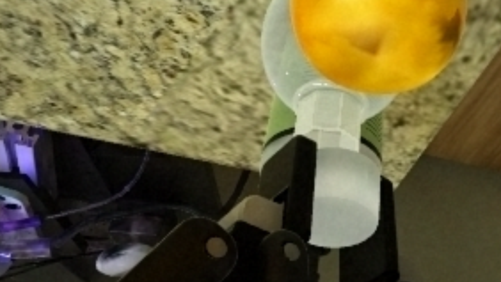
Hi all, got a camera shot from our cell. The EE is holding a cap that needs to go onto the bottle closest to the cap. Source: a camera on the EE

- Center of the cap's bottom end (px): (336, 175)
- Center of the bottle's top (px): (326, 146)
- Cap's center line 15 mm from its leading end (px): (332, 214)
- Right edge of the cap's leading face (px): (380, 179)

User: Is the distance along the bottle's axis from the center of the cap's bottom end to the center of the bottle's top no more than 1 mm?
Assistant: No

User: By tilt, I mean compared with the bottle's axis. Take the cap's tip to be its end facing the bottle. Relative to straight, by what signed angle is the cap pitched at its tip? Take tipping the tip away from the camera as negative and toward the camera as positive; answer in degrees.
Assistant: -5°

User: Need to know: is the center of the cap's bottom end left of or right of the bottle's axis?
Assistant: Right

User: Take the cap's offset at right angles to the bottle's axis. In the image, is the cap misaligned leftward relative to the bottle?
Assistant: No
